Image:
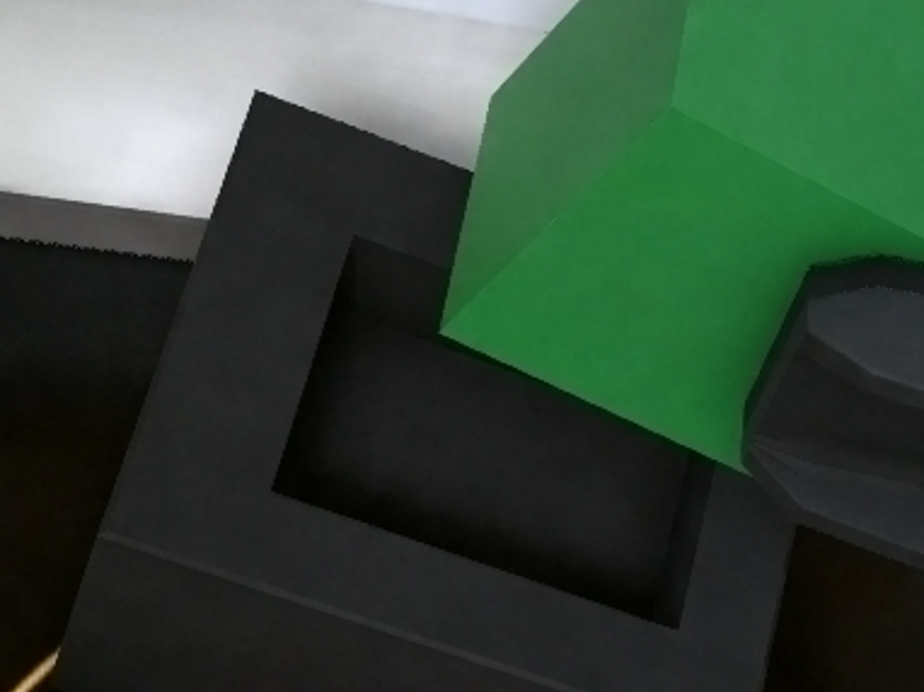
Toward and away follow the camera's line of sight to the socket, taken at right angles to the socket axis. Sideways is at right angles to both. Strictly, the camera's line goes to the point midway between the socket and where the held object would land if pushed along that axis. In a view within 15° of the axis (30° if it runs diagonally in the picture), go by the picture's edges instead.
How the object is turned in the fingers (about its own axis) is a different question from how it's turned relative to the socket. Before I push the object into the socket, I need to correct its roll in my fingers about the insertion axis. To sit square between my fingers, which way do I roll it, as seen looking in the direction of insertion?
Counterclockwise
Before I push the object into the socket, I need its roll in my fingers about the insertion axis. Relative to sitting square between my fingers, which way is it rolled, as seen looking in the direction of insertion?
Clockwise
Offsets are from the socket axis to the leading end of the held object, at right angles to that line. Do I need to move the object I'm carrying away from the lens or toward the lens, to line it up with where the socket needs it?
I need to move it toward the lens.
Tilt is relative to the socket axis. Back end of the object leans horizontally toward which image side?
Right
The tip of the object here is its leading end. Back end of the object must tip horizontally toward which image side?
Left
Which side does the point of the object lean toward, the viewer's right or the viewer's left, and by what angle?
The viewer's left, 12°
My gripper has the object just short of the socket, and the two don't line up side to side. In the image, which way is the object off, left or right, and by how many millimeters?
Right, 4.1 mm
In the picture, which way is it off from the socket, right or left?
right
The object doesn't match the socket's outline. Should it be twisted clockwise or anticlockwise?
clockwise
